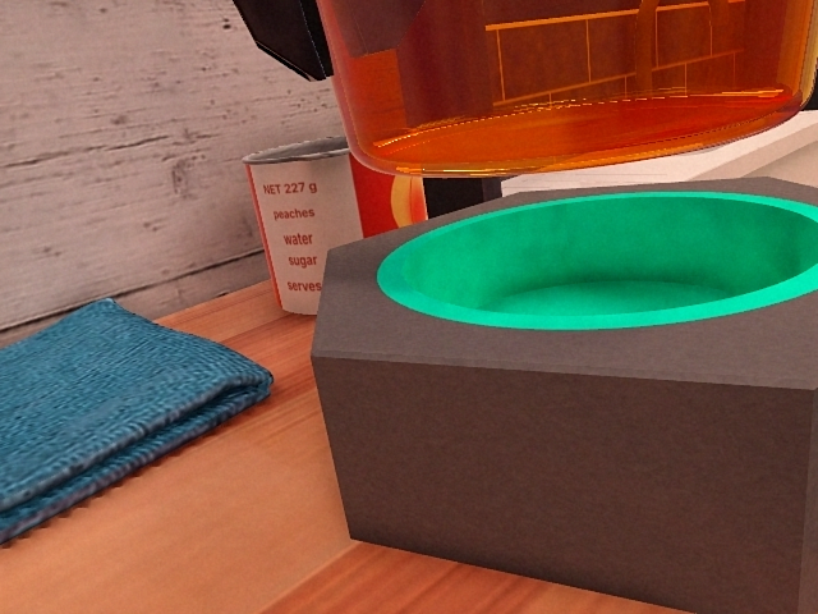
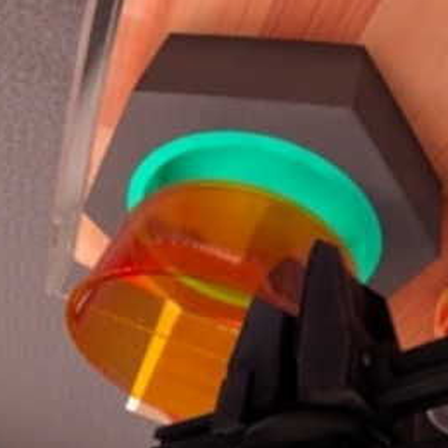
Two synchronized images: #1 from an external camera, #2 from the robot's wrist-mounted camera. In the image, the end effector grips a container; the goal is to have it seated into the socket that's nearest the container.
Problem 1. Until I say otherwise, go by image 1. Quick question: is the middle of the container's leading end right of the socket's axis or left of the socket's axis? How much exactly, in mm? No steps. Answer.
left, 5.4 mm

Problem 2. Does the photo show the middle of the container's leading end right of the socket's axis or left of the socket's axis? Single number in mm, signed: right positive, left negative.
-5.4

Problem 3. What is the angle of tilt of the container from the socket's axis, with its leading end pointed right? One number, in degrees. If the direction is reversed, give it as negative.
-1

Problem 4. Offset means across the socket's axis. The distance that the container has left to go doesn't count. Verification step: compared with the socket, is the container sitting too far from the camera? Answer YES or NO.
NO

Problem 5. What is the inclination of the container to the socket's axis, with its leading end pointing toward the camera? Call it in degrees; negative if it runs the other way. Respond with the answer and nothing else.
-1
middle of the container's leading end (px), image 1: (562, 137)
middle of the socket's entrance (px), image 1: (596, 241)
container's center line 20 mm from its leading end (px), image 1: (555, 20)
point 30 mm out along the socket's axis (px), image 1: (589, 94)
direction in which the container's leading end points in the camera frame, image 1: [0.14, 0.93, 0.35]
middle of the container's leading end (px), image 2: (240, 264)
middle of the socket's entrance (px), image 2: (250, 234)
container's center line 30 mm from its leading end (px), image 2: (214, 341)
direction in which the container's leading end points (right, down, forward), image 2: [0.21, -0.71, 0.68]
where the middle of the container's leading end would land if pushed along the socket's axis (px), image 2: (256, 212)
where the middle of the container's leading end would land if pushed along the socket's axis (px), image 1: (570, 259)
